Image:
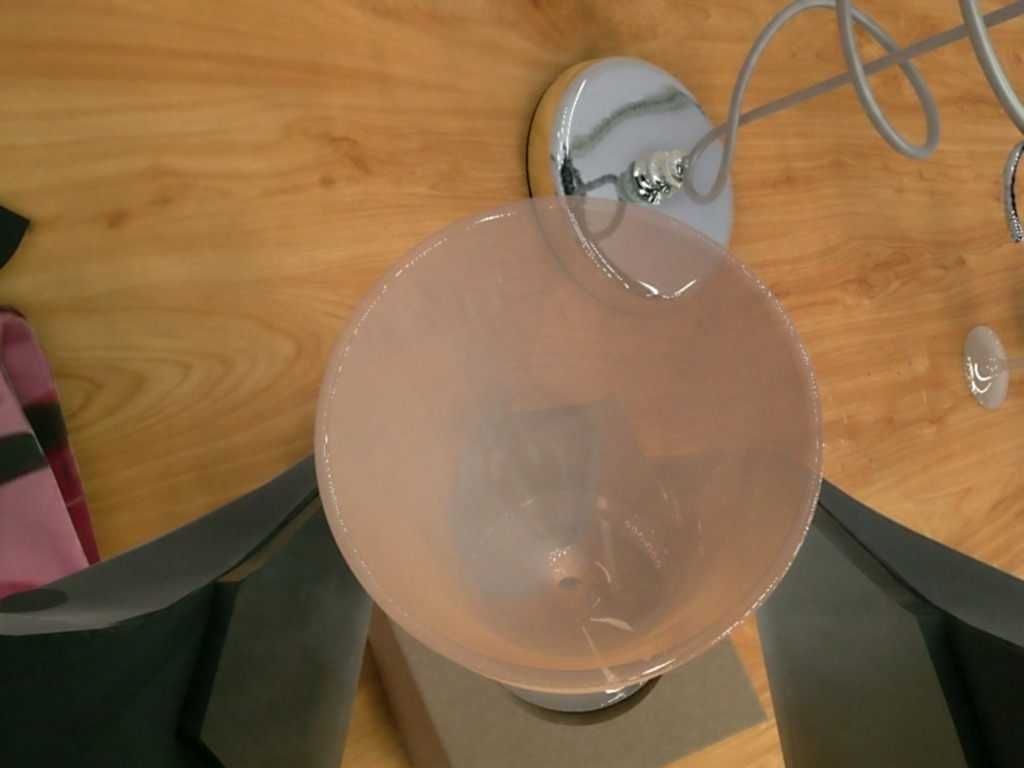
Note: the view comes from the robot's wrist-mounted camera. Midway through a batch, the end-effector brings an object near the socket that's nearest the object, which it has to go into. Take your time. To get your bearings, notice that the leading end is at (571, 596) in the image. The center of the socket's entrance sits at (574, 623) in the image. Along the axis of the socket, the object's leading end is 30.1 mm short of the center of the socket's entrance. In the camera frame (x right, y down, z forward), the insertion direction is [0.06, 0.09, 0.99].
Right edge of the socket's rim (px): (674, 624)
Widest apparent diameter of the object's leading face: 221 px
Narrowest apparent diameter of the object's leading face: 214 px
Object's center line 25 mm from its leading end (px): (570, 589)
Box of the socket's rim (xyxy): [476, 523, 674, 725]
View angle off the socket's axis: 10 degrees
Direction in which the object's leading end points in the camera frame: [0.07, 0.31, 0.95]
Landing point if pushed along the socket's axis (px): (570, 584)
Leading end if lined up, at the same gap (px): (575, 639)
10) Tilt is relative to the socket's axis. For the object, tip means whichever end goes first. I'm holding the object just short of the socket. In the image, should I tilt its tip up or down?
Up
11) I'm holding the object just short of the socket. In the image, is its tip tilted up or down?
Down
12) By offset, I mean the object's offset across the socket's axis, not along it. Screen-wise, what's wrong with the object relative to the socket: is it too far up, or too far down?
It's too far up on the screen.
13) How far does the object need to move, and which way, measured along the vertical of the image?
14 mm toward the bottom
